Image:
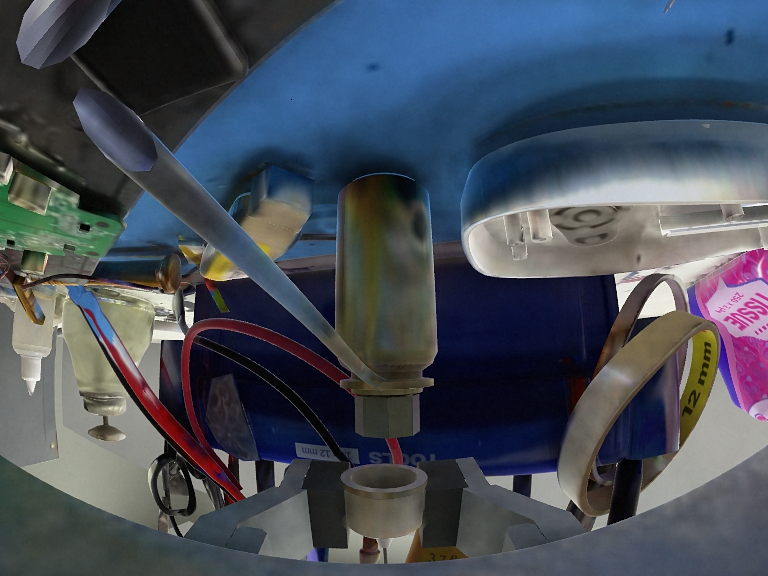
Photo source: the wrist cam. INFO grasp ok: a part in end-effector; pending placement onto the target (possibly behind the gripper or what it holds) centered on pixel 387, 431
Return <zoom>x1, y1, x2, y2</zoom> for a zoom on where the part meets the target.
<zoom>310, 326, 560, 576</zoom>
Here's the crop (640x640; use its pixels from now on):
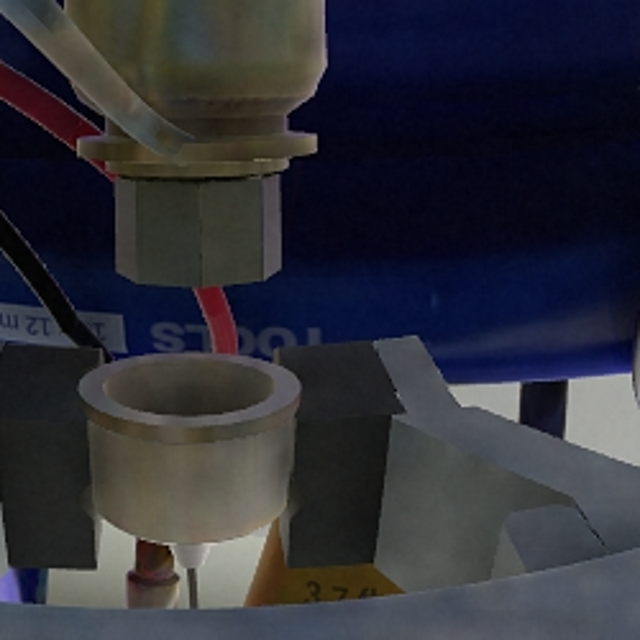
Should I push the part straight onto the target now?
No. Move the part 1.0 mm right and 3.0 mm to the near side. Then slide it straight on.
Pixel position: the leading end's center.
[189, 385]
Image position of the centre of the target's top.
[198, 271]
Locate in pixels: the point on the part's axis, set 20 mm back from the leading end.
[190, 568]
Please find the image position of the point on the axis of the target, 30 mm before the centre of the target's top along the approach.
[204, 575]
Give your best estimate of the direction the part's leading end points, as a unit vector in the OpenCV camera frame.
[0.00, -0.98, 0.19]
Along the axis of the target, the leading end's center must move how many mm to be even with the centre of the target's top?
11.3 mm
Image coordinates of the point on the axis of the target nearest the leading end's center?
[201, 395]
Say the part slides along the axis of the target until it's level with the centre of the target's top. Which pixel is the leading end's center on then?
[187, 265]
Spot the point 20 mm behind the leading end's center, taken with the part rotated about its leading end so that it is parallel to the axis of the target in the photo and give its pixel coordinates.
[193, 571]
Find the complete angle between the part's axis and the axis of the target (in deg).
2°
